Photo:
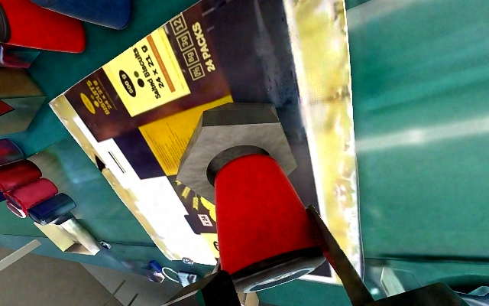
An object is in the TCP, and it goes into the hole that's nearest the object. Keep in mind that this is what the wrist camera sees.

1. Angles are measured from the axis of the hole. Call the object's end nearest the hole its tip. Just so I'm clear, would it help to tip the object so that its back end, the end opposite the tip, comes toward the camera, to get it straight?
Yes
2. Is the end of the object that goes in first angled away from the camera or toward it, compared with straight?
toward
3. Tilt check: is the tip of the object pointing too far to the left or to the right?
left
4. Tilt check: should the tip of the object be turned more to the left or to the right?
right
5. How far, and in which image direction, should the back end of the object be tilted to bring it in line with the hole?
1.9° to the left
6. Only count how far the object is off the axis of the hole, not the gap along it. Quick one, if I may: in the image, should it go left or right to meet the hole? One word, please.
left
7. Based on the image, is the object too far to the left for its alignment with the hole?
No
